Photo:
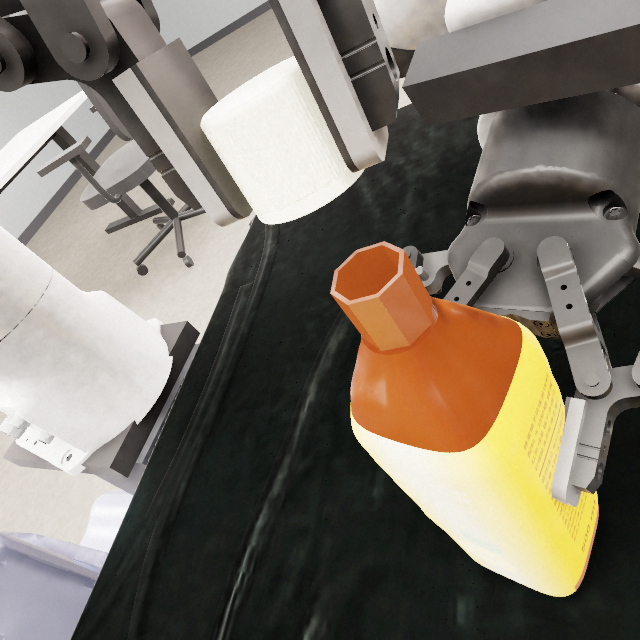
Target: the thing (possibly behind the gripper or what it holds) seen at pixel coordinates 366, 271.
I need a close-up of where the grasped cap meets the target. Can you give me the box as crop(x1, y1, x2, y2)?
crop(190, 50, 550, 410)
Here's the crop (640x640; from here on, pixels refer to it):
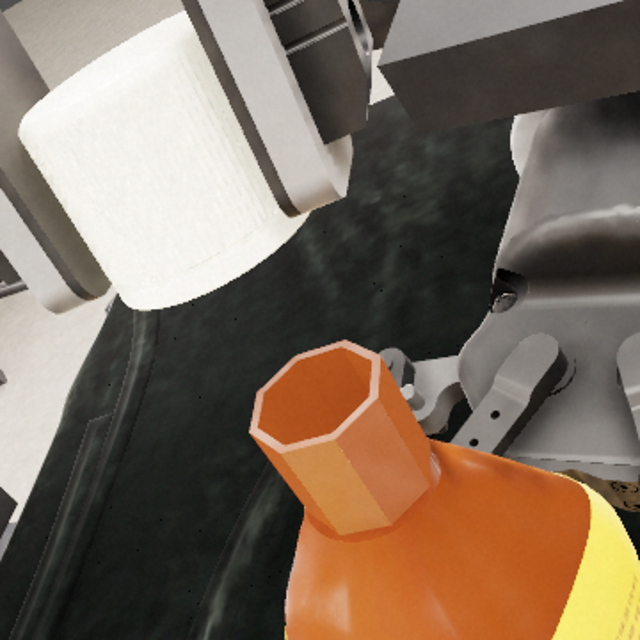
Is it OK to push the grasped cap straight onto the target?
Not yet. Tilt the grasped cap's top 4 degrees to the left and 7 degrees toward the viewer, pivoting on its leading end. Then guide it straight on.
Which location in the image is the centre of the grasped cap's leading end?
(215, 244)
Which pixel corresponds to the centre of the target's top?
(314, 394)
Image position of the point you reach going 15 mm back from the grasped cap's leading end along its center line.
(159, 142)
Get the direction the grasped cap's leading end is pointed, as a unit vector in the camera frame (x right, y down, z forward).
[0.46, 0.71, 0.53]
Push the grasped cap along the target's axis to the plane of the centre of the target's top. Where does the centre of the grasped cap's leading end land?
(313, 395)
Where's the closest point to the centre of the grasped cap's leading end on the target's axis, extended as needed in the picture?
(217, 243)
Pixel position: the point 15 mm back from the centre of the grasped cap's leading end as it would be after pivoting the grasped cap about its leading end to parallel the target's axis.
(155, 150)
